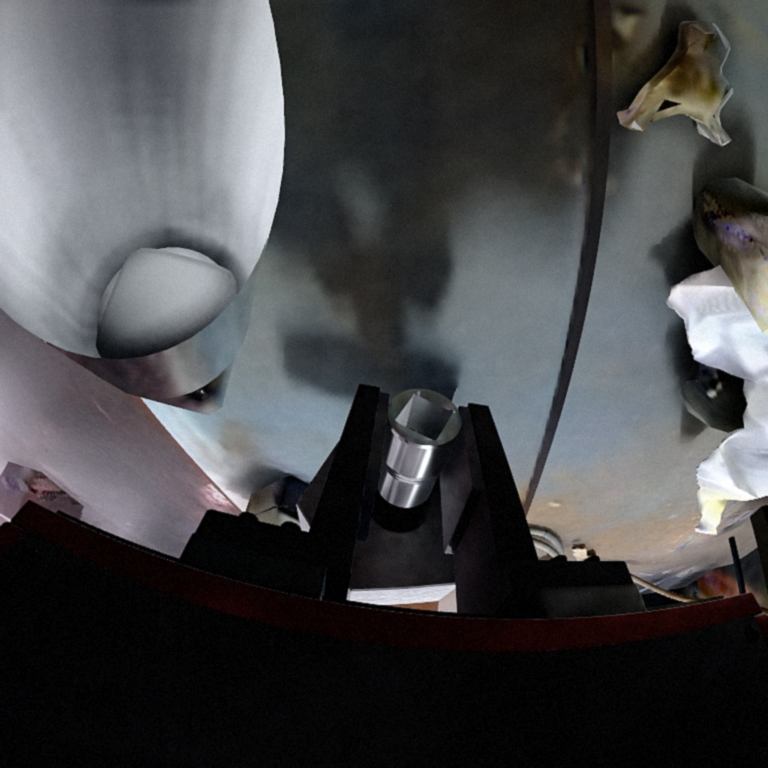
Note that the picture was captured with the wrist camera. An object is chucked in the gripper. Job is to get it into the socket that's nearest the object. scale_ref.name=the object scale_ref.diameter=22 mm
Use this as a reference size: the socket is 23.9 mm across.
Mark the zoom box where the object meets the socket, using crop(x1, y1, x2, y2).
crop(310, 360, 500, 550)
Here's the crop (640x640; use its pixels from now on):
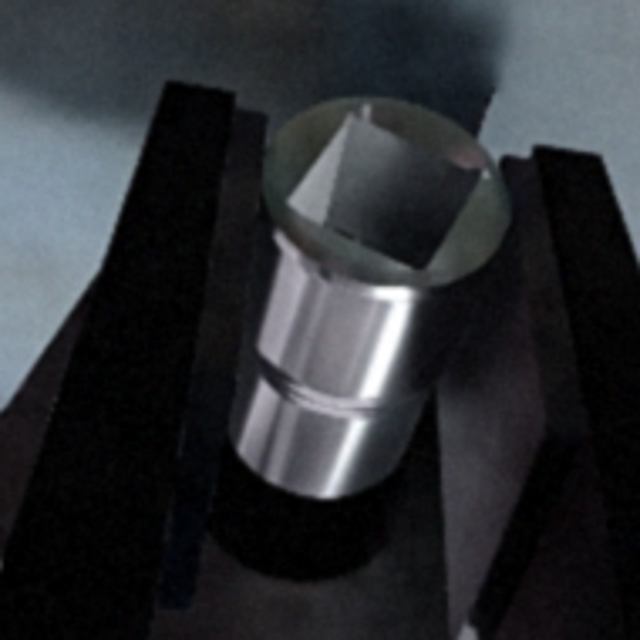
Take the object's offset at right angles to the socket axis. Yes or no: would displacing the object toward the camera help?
Yes
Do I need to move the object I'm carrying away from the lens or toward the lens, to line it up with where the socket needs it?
I need to move it toward the lens.
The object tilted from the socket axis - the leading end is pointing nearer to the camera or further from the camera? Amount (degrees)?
Nearer, 4°
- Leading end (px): (317, 418)
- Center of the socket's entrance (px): (299, 479)
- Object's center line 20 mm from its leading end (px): (350, 309)
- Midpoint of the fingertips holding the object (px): (357, 248)
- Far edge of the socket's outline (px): (331, 391)
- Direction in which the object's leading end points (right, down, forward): [-0.12, 0.71, 0.69]
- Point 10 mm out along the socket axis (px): (313, 441)
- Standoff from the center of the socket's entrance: 8.4 mm
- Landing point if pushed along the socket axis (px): (305, 451)
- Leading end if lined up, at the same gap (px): (311, 447)
